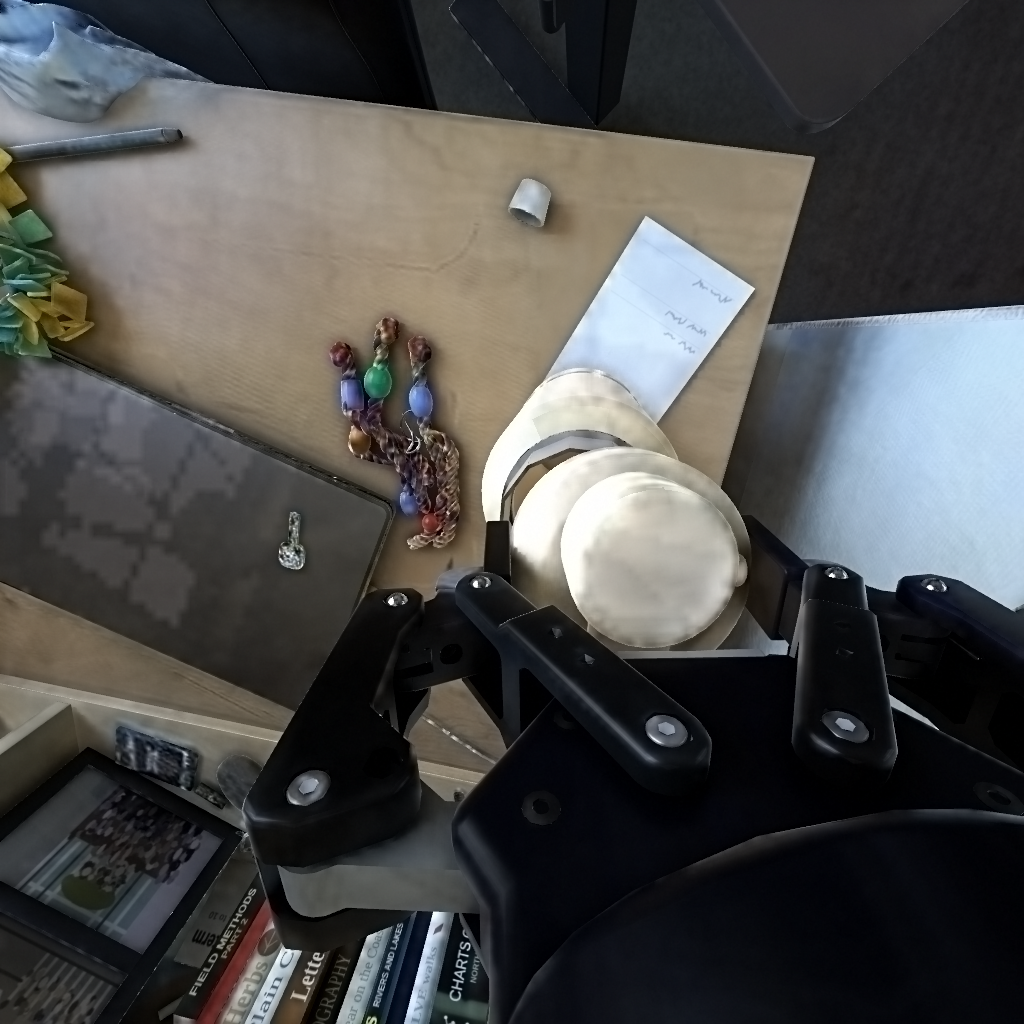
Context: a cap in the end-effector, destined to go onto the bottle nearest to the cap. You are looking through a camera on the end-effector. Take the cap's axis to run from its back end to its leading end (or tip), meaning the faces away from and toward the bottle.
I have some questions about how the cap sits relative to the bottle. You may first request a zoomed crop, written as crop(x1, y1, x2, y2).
crop(400, 320, 860, 780)
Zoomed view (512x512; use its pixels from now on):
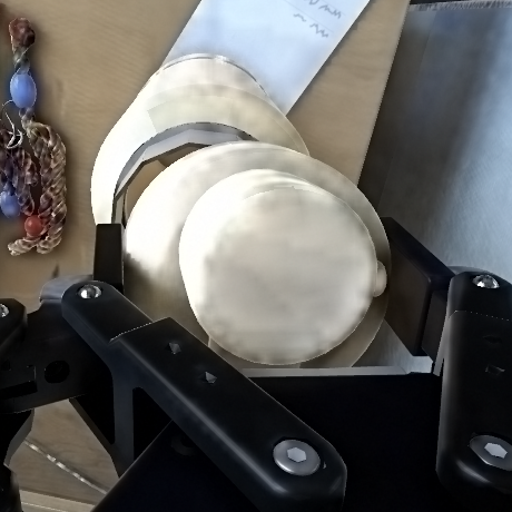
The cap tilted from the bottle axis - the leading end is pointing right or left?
left
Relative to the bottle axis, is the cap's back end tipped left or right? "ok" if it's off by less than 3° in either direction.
right
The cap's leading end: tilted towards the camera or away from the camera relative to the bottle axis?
away
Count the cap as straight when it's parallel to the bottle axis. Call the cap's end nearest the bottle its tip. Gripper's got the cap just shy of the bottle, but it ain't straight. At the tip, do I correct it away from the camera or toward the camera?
Toward
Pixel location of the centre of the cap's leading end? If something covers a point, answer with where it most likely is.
(239, 259)
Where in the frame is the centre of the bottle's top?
(200, 234)
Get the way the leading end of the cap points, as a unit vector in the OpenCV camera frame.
[0.01, -0.22, 0.98]
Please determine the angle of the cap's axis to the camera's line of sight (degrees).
20°
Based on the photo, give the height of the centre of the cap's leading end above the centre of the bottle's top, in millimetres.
24 mm
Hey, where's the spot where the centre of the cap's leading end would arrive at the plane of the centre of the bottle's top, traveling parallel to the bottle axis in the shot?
(234, 231)
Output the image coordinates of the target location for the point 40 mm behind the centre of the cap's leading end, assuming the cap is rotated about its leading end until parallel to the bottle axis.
(251, 326)
